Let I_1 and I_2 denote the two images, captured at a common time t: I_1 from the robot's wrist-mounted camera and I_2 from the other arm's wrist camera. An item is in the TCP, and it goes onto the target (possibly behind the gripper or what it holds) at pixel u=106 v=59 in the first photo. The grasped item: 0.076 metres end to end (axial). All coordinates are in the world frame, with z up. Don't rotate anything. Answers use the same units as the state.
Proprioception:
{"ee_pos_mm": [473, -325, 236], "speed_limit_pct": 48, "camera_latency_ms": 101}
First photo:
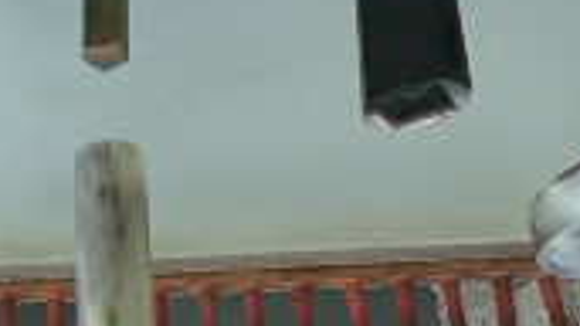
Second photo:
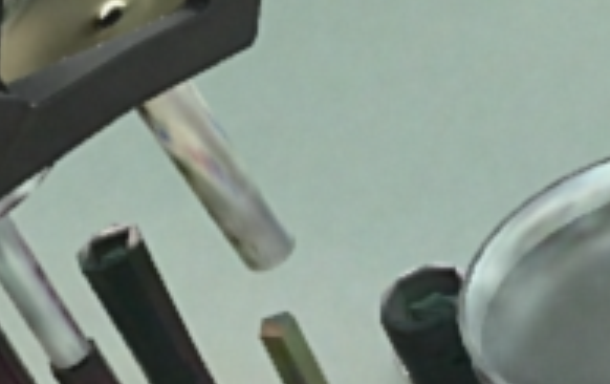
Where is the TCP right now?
[473, -325, 236]
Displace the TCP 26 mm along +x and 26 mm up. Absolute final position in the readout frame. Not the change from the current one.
[499, -325, 262]
